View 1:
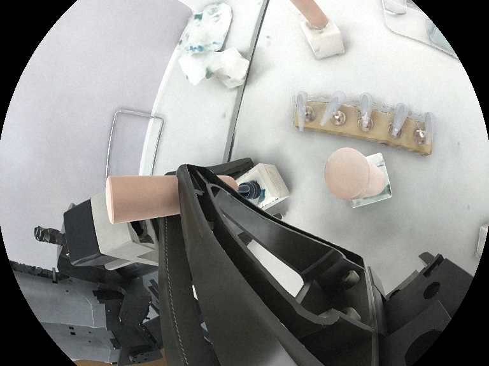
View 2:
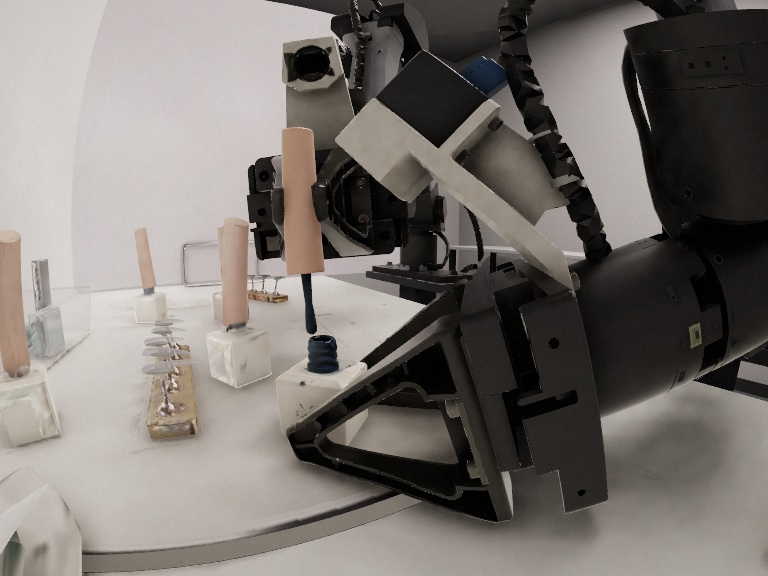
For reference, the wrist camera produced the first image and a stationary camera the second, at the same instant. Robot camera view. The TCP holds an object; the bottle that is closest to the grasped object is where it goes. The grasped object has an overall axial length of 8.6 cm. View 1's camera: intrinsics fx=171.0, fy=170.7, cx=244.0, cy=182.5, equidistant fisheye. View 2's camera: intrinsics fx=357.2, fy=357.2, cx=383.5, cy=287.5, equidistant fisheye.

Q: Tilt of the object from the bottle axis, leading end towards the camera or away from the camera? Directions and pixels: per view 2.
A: Towards
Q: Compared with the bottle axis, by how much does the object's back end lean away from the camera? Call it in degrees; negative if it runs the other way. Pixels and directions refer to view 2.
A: 5
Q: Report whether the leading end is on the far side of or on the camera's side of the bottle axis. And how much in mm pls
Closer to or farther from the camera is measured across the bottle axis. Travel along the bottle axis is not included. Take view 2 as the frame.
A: 2.3 mm to the far side
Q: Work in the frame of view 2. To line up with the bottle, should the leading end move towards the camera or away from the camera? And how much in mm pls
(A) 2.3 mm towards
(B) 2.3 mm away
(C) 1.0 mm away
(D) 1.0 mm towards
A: A
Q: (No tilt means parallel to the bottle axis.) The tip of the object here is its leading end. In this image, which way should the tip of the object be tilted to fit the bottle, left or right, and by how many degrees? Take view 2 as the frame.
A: Left, 4 degrees
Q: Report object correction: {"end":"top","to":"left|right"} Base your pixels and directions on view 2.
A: {"end":"top","to":"right"}
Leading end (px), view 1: [247, 188]
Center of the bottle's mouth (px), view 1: [243, 191]
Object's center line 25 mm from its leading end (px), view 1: [226, 190]
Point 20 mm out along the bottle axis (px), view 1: [223, 193]
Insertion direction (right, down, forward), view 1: [0.56, -0.02, 0.83]
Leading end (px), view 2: [312, 334]
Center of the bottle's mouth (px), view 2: [321, 338]
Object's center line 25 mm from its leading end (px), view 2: [305, 273]
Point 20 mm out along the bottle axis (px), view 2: [320, 289]
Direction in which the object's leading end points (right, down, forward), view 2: [0.08, 0.99, 0.08]
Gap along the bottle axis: 1.3 mm
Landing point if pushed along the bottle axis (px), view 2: [312, 337]
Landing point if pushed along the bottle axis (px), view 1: [248, 188]
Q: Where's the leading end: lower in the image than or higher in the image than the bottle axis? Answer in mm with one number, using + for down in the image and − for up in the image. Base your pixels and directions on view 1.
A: -1.5
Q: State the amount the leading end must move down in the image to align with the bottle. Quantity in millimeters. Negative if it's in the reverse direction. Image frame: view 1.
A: 1.5
